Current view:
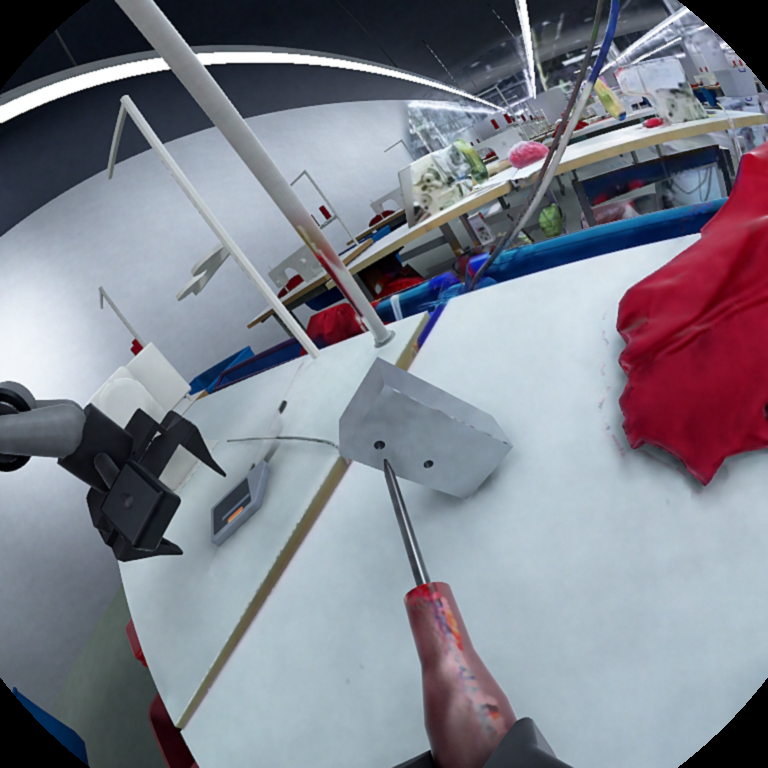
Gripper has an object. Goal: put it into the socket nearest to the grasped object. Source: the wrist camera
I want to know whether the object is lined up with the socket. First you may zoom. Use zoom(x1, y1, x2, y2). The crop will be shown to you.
zoom(330, 400, 440, 510)
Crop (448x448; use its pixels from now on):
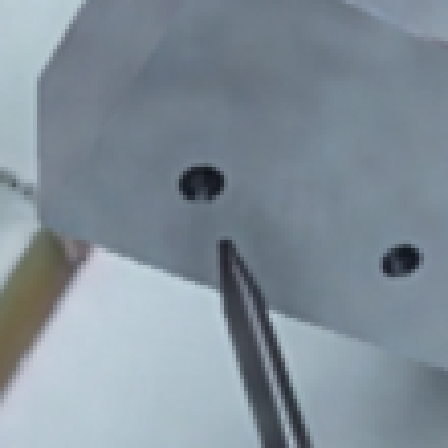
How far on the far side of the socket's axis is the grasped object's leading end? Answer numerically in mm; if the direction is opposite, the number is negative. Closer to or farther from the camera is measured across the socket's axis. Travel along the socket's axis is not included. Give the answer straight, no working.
8
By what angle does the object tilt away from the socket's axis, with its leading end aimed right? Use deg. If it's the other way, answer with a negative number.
-3
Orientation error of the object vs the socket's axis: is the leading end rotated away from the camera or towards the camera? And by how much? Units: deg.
4° away
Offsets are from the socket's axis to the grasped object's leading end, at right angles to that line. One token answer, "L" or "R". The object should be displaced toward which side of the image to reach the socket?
L
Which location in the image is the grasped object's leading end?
(225, 245)
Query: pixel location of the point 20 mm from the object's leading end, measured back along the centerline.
(257, 351)
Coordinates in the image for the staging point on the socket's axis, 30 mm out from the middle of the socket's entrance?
(234, 363)
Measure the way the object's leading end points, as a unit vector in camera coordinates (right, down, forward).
[-0.17, -0.38, 0.91]
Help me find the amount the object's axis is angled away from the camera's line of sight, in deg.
37
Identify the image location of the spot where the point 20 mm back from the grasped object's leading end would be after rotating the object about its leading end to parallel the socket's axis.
(247, 362)
